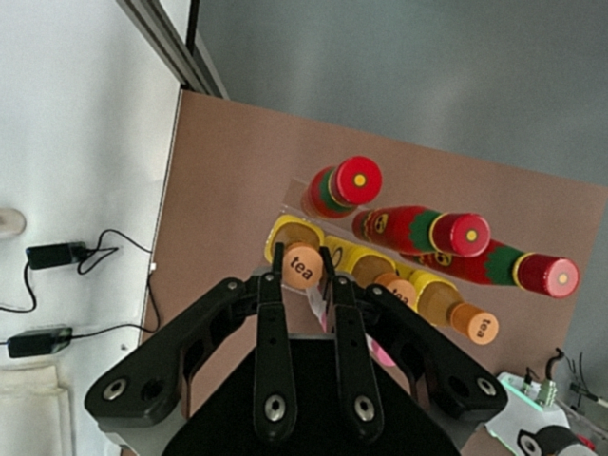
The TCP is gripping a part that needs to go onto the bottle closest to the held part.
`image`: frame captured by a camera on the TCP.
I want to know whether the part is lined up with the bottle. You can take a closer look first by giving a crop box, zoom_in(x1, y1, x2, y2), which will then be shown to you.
zoom_in(250, 220, 350, 320)
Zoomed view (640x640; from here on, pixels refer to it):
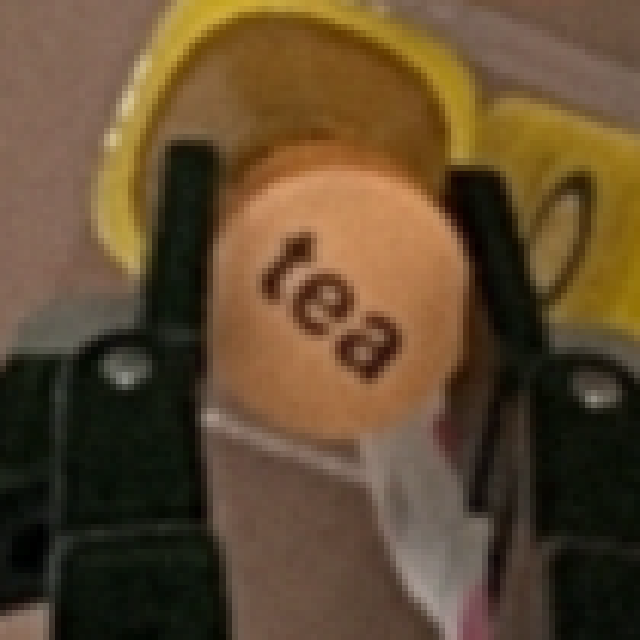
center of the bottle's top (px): [312, 226]
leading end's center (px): [325, 262]
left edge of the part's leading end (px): [202, 264]
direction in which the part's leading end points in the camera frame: [-0.09, -0.04, 1.00]
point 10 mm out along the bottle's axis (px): [318, 243]
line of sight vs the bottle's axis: 12 degrees
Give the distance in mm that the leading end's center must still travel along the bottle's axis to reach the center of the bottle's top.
Unclear when looking along the axis: roughly 0 to 17 mm. A side view would settle it.
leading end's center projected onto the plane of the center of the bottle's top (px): [324, 257]
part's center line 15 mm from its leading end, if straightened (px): [336, 292]
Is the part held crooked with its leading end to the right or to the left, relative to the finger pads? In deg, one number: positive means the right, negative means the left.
0
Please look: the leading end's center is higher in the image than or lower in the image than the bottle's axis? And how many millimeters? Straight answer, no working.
lower, 4.1 mm
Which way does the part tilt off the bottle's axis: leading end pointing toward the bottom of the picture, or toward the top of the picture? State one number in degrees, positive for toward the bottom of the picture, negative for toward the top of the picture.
1
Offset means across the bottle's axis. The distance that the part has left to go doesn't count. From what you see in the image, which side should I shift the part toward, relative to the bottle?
The left
